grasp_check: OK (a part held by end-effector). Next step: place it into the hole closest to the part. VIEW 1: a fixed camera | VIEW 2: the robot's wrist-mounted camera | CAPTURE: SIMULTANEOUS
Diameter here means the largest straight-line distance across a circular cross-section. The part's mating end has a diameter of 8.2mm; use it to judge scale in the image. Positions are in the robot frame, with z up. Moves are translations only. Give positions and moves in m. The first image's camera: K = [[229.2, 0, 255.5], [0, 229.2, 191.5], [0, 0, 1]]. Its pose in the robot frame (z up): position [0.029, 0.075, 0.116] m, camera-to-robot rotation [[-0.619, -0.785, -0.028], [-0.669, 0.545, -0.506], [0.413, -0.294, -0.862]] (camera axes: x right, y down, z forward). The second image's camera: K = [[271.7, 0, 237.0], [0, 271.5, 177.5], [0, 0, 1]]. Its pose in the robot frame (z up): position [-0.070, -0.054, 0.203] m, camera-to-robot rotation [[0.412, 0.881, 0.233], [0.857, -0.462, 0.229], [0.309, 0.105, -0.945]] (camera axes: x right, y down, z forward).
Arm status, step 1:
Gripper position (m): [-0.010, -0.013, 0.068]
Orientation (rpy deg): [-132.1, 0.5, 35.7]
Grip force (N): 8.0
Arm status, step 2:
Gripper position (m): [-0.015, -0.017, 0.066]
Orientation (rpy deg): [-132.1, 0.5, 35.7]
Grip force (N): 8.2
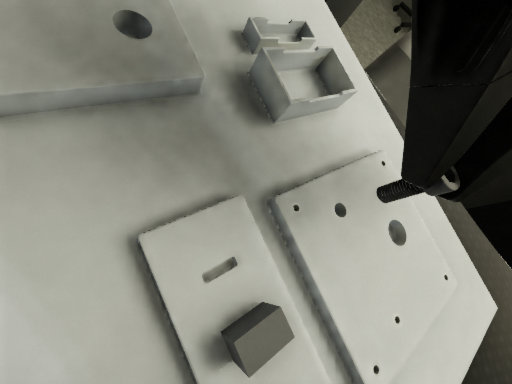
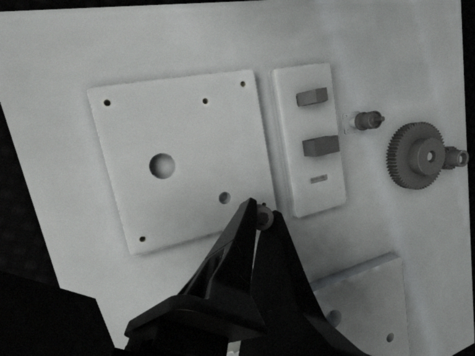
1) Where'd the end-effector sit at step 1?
[-0.010, -0.013, 0.068]

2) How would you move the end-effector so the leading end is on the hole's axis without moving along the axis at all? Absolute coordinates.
[-0.018, -0.020, 0.066]

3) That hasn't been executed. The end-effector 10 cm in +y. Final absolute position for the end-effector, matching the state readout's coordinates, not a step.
[-0.015, 0.083, 0.066]
